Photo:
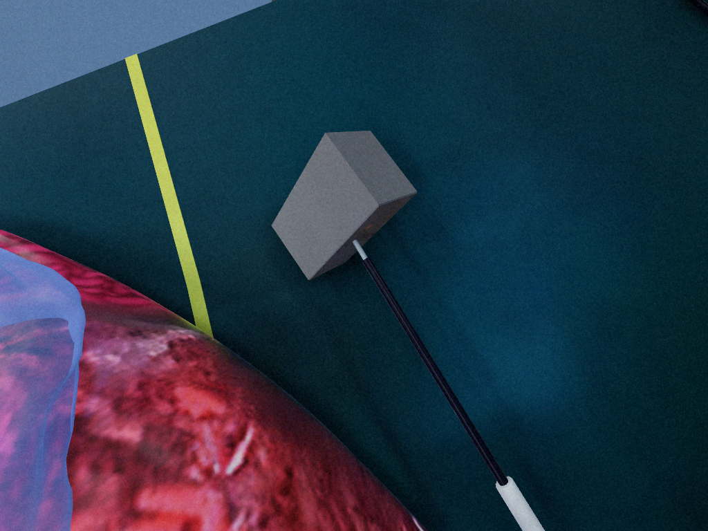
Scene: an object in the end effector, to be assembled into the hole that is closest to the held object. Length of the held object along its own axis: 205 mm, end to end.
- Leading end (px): (354, 240)
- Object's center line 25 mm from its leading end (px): (383, 287)

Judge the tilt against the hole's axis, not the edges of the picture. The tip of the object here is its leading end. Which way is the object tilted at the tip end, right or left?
Right

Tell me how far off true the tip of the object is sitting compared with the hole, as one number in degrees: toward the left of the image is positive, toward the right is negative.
-4°
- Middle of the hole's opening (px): (367, 227)
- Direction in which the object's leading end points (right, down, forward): [-0.52, -0.85, 0.13]
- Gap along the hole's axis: 1.7 mm
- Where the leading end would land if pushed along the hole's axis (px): (352, 237)
